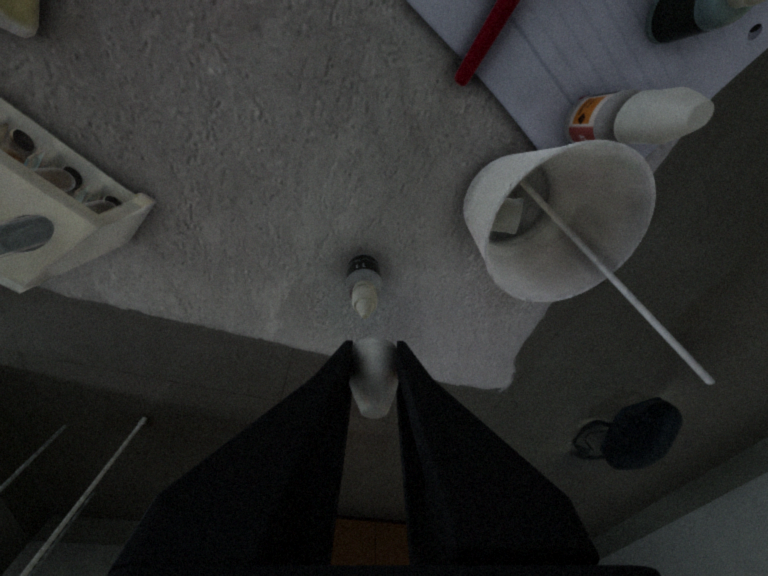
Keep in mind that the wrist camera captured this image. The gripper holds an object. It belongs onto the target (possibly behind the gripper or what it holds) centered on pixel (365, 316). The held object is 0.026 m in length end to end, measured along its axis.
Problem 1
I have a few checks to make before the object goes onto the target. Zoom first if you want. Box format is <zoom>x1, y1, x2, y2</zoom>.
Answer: <zoom>300, 280, 440, 420</zoom>
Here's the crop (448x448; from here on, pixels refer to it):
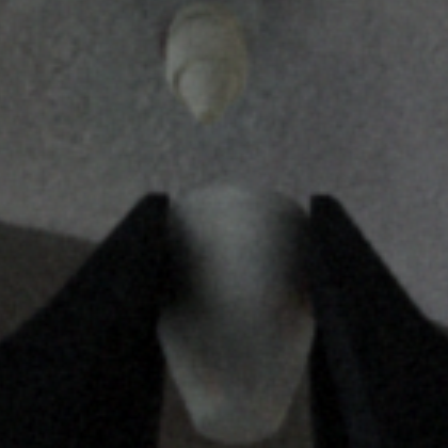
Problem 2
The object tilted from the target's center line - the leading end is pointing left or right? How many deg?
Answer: 0.4° right
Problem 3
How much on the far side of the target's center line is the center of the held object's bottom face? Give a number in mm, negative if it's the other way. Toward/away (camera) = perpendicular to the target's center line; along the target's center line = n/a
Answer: 0
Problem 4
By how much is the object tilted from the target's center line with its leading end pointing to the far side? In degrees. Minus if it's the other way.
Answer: -13.0
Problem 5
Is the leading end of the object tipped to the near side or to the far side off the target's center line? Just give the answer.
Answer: Near side
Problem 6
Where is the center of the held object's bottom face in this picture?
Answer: (235,227)
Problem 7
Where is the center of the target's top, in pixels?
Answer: (208,117)
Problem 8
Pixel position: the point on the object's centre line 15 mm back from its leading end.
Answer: (237,336)
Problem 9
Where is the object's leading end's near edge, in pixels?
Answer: (236,182)
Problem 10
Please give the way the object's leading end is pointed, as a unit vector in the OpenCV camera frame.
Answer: [-0.04, -0.68, 0.73]
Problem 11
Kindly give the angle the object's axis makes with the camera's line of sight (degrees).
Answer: 56.1
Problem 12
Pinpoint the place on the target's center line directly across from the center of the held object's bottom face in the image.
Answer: (207,230)
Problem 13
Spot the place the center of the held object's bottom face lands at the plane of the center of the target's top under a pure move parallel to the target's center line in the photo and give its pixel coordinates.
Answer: (232,114)
